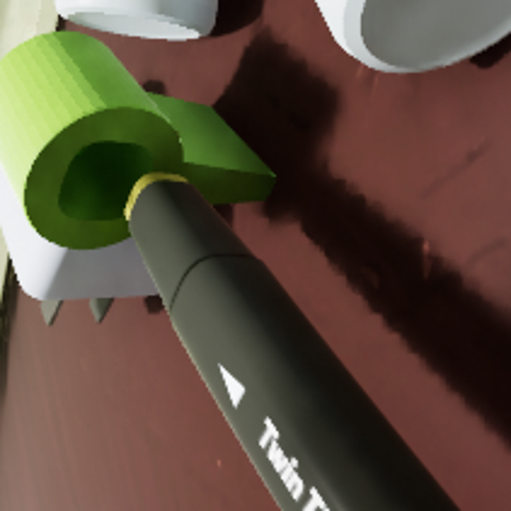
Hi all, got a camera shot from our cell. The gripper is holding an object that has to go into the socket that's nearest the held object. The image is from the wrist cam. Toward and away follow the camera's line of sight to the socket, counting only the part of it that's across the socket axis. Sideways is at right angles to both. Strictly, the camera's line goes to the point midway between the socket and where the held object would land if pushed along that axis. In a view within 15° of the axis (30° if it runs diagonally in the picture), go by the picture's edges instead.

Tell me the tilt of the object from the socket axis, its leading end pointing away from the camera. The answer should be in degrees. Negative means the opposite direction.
4
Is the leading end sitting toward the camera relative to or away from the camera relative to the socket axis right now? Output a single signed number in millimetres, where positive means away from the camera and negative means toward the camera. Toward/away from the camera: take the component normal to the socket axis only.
9
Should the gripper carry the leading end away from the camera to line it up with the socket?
No
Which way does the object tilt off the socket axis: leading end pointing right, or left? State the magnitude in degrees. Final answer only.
Right, 2°
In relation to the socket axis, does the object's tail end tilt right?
No
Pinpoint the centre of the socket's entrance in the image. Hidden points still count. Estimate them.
[106, 182]
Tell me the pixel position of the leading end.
[156, 198]
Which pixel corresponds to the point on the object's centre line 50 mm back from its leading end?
[297, 411]
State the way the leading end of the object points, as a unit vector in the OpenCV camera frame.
[-0.43, -0.46, 0.77]
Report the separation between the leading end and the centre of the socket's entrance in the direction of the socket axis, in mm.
1 mm
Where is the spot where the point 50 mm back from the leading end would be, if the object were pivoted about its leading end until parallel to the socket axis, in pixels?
[318, 412]
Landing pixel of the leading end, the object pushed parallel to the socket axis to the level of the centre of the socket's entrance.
[153, 194]
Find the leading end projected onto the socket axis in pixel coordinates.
[109, 186]
